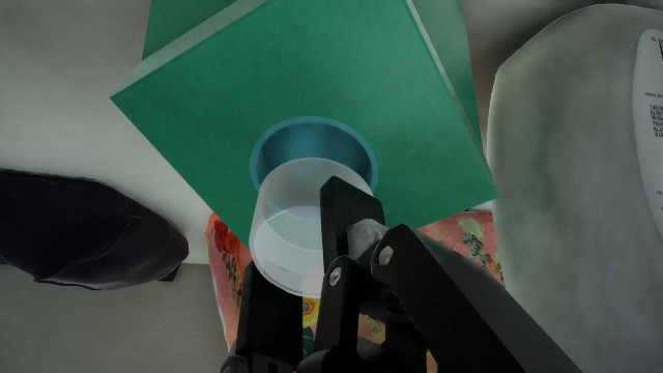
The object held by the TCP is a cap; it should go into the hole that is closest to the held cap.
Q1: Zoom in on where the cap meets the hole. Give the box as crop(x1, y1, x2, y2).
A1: crop(230, 80, 440, 290)
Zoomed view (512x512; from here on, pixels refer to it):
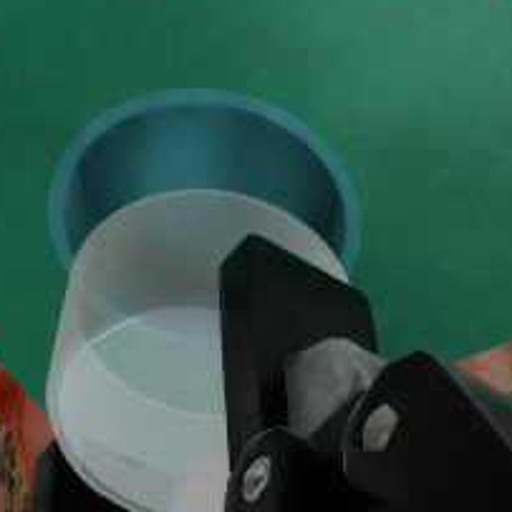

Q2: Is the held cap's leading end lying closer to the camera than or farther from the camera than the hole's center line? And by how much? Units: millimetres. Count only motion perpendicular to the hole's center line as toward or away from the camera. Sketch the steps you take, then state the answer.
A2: Leading end at (210, 311), hole at (204, 228)
Gap along the axis ≈ 15.5 mm
Pushed straight in, it lands at (216, 252)
Its miss has a component of 22.4 px farther from the camera
Scale that way ≈ 4.85 px/mm
Offset = 22.4 / 4.85 = 4.6 mm
So: 4.6 mm farther

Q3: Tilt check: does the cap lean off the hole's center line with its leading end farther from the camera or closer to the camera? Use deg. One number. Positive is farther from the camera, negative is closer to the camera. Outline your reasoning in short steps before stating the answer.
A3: If it were straight, the cap would be seen about 40° from end-on
It's seen about 38° from end-on
Its tail end leans 40 - 38 = 2° closer to the camera, so its leading end points farther from the camera
So: 2

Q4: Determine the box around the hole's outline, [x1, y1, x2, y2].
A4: [63, 102, 346, 337]

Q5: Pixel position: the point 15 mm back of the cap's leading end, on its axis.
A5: (202, 373)

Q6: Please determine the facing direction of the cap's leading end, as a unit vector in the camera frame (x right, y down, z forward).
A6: [0.06, -0.58, 0.81]

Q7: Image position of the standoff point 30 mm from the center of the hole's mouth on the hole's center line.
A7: (190, 348)

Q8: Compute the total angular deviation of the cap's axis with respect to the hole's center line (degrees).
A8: 2
